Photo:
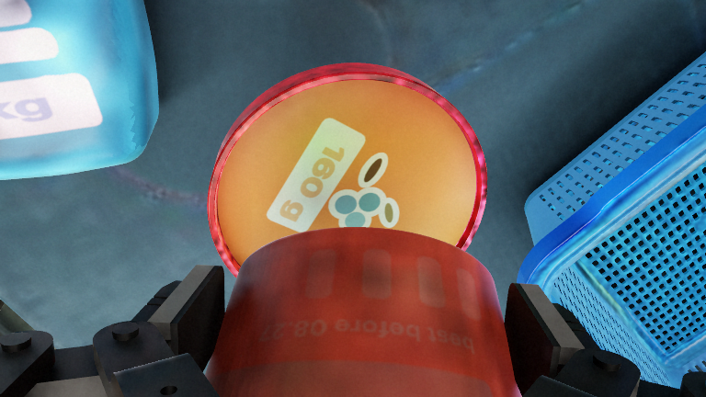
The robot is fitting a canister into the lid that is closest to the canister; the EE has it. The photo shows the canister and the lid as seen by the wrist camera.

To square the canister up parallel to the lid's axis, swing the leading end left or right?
left
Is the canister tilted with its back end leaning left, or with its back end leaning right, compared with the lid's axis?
left
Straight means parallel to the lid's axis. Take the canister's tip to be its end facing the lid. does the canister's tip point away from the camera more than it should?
no
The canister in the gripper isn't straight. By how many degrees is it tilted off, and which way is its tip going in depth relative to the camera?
22°, tip toward the camera
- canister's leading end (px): (365, 290)
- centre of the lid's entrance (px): (353, 211)
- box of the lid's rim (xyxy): [215, 79, 481, 313]
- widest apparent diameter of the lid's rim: 269 px
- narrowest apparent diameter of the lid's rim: 225 px
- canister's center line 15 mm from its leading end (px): (363, 334)
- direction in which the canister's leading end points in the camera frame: [0.05, -0.82, 0.57]
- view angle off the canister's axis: 65°
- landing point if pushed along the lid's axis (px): (343, 214)
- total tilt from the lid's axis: 28°
